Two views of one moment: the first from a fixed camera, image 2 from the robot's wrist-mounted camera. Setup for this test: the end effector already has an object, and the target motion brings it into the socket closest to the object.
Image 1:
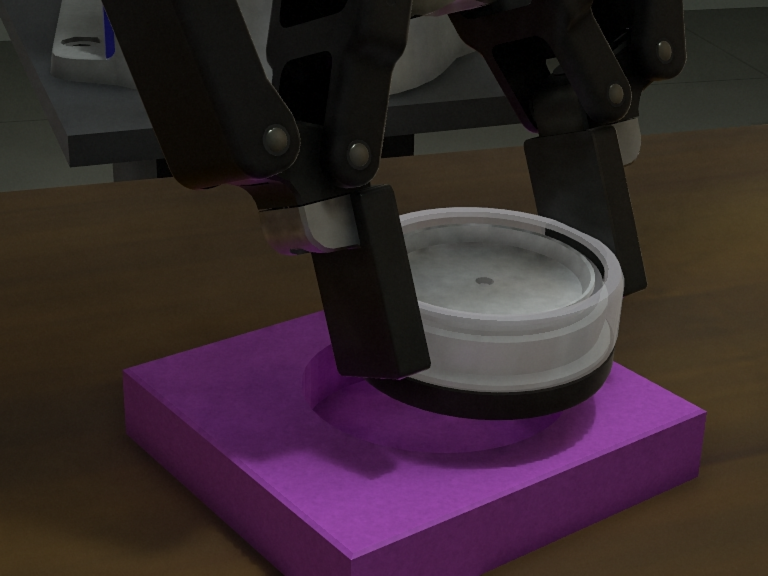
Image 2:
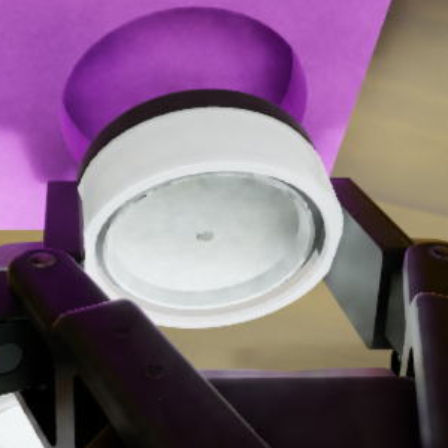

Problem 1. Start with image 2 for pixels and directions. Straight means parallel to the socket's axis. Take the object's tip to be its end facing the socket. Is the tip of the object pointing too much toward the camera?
Yes

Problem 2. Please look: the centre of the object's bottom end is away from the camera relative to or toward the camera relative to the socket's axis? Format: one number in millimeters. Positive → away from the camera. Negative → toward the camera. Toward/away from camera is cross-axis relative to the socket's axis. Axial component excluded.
+11.6

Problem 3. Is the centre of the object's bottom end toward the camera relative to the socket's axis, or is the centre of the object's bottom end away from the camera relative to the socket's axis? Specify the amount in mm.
11.6 mm away
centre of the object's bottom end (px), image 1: (478, 353)
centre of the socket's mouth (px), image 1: (434, 382)
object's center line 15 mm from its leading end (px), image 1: (483, 292)
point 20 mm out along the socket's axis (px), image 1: (438, 303)
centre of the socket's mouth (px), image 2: (182, 113)
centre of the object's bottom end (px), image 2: (193, 179)
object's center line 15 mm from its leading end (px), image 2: (203, 226)
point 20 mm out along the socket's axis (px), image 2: (194, 169)
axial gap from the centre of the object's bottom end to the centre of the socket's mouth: 11.5 mm
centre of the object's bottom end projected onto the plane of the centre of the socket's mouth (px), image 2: (187, 148)
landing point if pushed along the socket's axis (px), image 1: (476, 399)
